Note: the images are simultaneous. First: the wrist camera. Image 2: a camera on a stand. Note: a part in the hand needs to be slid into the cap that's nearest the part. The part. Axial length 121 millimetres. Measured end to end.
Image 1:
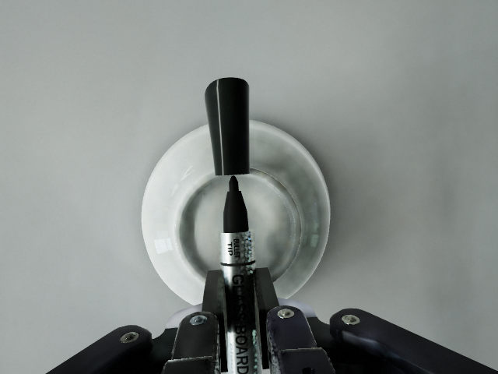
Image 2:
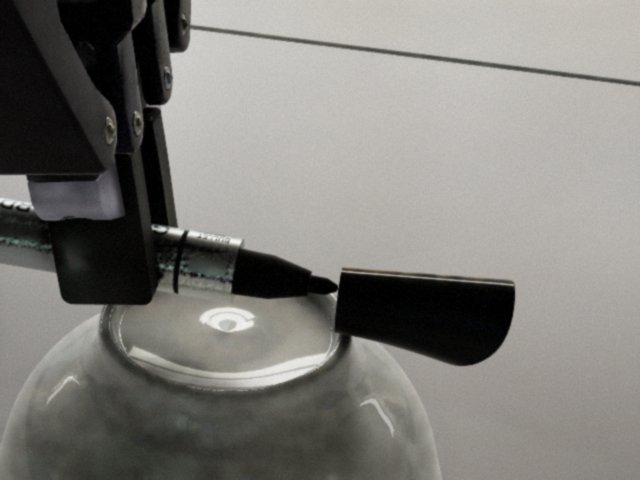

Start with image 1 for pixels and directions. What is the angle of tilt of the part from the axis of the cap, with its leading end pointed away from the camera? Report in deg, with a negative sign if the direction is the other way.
4
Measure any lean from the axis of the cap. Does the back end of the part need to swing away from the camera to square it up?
Yes
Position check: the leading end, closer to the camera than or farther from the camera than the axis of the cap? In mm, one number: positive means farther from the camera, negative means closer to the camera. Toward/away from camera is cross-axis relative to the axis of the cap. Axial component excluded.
-3.3
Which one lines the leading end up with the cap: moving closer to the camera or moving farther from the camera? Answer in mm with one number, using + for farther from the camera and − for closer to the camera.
3.3
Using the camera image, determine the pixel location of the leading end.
(233,175)
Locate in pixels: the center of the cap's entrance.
(232,174)
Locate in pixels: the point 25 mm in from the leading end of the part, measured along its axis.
(236,233)
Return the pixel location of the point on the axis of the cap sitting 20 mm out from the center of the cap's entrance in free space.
(234,220)
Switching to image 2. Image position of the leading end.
(338,288)
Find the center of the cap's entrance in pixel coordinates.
(338,299)
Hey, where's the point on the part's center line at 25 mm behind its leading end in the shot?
(232,270)
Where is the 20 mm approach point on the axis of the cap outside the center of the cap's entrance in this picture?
(254,290)
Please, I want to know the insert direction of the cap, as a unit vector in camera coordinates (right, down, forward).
[0.99, 0.11, -0.07]
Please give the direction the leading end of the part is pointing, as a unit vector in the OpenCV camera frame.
[0.99, 0.17, -0.04]
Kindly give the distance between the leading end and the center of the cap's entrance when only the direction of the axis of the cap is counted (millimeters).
0.3
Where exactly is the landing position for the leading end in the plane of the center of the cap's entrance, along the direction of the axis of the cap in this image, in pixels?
(339,288)
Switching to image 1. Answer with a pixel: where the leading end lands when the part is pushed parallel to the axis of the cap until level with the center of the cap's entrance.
(233,174)
